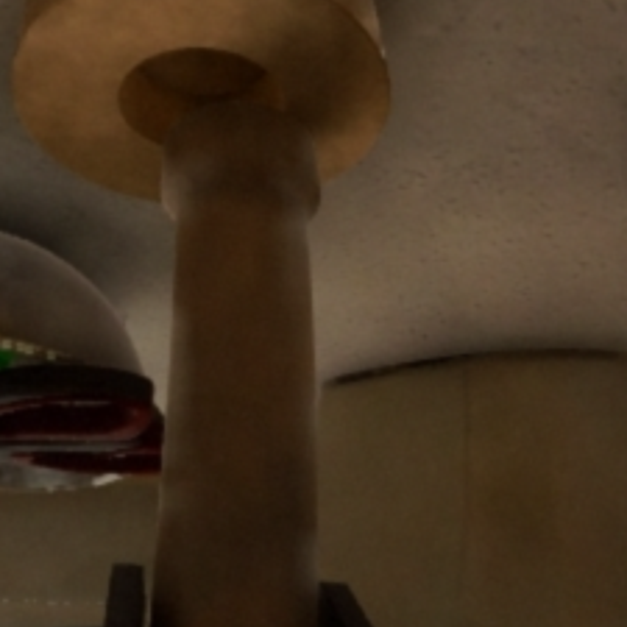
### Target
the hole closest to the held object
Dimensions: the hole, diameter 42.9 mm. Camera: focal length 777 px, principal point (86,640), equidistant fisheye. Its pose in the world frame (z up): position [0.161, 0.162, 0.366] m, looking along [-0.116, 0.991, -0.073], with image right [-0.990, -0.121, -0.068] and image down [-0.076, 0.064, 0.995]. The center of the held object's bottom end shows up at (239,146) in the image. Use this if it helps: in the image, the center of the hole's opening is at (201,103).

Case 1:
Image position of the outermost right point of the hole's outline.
(285,106)
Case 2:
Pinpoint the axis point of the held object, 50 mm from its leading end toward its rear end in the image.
(242,302)
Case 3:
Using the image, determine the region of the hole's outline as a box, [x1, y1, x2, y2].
[117, 47, 285, 152]
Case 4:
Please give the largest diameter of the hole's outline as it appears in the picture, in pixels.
168 px
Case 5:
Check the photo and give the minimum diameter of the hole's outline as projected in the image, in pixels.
105 px
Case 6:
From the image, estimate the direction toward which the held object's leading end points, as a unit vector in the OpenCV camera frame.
[0.07, -1.00, 0.07]
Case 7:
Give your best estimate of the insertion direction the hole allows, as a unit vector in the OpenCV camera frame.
[0.07, -1.00, 0.07]
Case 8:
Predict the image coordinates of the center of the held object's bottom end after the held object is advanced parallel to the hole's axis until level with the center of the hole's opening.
(239,131)
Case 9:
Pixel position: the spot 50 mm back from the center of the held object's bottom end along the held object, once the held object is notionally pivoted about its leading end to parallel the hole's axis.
(242,301)
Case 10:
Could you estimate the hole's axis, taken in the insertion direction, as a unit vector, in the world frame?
[0.00, 0.00, -1.00]
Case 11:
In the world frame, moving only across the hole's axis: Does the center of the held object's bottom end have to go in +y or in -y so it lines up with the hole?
-y
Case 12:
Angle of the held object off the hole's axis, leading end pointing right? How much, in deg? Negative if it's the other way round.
0
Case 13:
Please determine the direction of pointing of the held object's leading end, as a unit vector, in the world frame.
[0.00, 0.00, -1.00]
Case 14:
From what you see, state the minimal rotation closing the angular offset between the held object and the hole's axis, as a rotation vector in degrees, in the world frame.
[0, 0, 0]
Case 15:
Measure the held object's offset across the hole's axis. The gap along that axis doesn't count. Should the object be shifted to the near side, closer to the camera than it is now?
Yes
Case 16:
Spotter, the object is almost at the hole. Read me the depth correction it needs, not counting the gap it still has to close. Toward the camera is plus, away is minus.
+11.0 mm
